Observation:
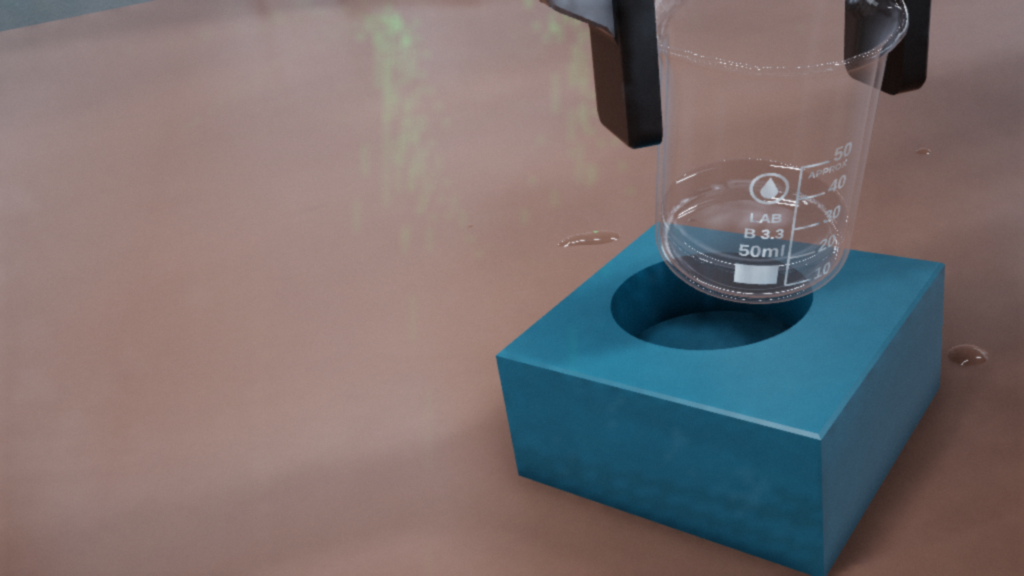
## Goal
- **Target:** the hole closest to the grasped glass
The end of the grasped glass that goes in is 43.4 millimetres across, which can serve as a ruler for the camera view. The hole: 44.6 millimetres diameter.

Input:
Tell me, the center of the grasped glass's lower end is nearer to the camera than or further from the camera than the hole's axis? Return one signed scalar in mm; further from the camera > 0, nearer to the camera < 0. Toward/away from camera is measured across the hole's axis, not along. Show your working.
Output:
Bottom at (749, 249), hole at (709, 297)
Gap along the axis ≈ 5.2 mm
Pushed straight in, it lands at (750, 269)
Its miss has a component of 25.4 px further from the camera
Scale that way ≈ 2.07 px/mm
Offset = 25.4 / 2.07 = 12.3 mm
Answer: 12.3

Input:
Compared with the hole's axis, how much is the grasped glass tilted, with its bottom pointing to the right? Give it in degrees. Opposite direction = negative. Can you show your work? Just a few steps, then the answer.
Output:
Bottom at (749, 249)
50 mm back along its center line: (770, 55)
If it were straight, that would be at (737, 34)
The difference has a component of 30.0 px to the right
At about 5.07 px/mm, that's 30.0 / 5.07 = 5.9 mm
Its tail end leans asin(5.9 / 50) = 7° that way, so its bottom points to the left
Answer: -7

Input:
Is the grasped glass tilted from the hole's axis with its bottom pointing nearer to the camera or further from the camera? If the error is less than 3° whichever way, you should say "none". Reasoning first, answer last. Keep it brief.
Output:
If it were straight, the grasped glass would be seen about 64° from end-on
It's seen about 51° from end-on
Its tail end leans 64 - 51 = 13° nearer to the camera, so its bottom points further from the camera
Answer: Further

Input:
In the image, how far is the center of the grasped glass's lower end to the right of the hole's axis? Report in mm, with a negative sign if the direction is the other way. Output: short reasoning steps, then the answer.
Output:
Bottom at (749, 249), hole at (709, 297)
Gap along the axis ≈ 5.2 mm
Pushed straight in, it lands at (750, 269)
Its miss has a component of 42.4 px to the right
Scale that way ≈ 4.47 px/mm
Offset = 42.4 / 4.47 = 9.5 mm
Answer: 9.5

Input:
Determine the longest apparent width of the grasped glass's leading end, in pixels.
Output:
179

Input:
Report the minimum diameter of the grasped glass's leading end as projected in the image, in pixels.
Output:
111

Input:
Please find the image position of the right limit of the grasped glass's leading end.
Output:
(839, 250)

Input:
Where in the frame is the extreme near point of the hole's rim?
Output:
(711, 349)

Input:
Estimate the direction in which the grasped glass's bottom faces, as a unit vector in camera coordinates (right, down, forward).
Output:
[0.07, 0.74, 0.66]

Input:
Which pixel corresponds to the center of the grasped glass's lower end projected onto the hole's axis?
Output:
(708, 276)

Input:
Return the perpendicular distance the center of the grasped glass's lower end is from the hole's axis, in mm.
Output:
15.5
